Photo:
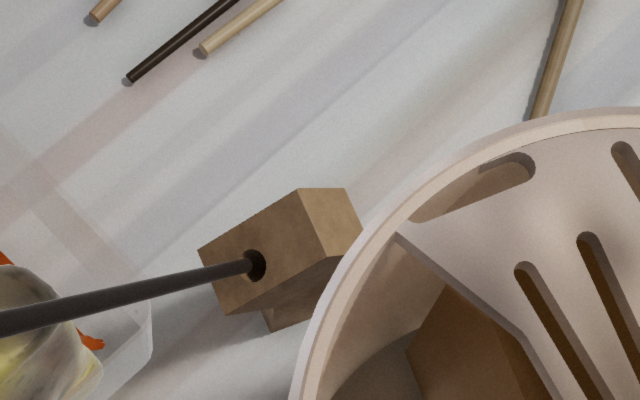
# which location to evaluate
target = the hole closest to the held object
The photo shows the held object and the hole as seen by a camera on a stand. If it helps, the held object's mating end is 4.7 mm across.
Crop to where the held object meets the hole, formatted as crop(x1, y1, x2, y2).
crop(170, 200, 310, 340)
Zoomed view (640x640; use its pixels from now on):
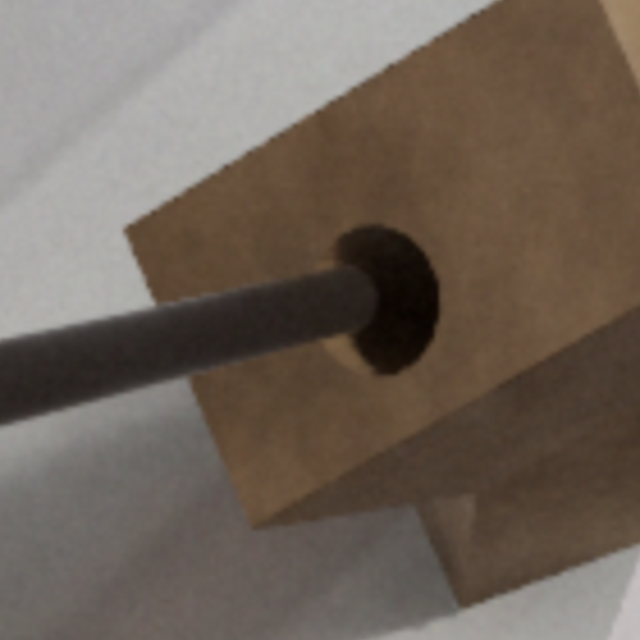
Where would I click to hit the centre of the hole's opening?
[375, 301]
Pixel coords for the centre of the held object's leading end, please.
[350, 297]
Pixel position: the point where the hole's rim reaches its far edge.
[311, 307]
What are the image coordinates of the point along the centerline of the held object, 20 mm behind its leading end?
[199, 334]
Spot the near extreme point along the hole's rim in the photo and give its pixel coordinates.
[440, 294]
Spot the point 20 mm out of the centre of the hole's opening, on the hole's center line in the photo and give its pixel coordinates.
[208, 318]
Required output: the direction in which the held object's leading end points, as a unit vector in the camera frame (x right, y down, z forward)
[0.42, -0.07, 0.90]
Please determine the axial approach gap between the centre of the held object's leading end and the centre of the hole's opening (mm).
8
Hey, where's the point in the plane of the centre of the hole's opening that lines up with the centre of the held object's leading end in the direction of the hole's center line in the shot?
[417, 290]
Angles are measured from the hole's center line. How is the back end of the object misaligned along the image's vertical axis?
Tilted down
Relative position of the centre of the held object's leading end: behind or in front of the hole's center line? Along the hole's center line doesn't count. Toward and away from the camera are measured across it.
In front
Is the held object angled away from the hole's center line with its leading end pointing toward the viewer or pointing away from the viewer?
Away
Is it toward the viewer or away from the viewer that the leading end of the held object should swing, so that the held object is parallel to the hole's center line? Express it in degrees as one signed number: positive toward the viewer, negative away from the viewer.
4
